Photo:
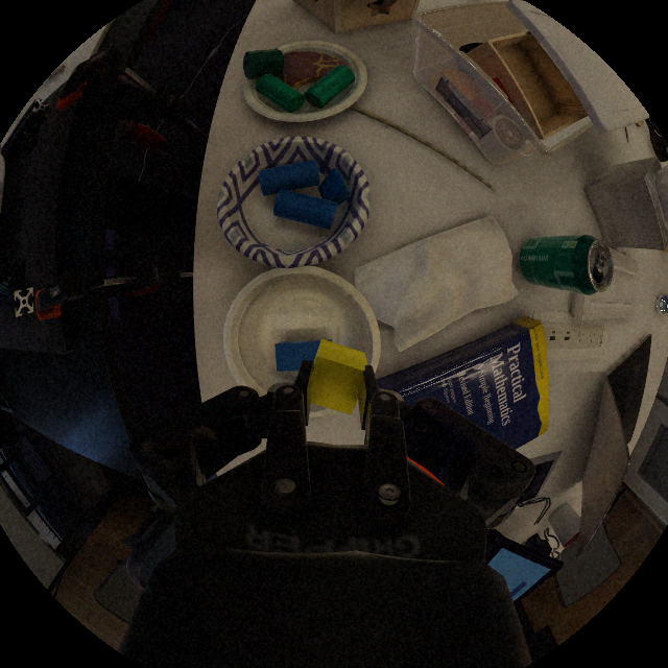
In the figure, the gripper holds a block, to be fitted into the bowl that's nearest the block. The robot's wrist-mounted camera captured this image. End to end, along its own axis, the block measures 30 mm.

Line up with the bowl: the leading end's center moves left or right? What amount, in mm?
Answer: 31.2 mm left
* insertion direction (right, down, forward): [0.01, -0.25, 0.97]

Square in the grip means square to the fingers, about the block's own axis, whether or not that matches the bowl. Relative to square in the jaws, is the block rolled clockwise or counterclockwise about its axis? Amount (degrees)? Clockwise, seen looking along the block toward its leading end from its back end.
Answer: 15° clockwise
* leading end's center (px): (336, 365)
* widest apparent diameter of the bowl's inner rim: 143 px
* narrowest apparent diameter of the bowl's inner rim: 135 px
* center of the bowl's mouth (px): (298, 348)

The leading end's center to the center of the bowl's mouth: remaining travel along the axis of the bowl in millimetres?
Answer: Unclear at this size: probably 56 to 82 mm. A closer look would help.

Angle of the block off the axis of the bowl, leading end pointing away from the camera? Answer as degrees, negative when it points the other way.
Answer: -2
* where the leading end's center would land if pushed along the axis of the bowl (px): (336, 336)

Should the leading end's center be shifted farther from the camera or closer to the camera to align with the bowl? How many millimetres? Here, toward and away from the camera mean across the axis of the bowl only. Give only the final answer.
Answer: 20.3 mm farther
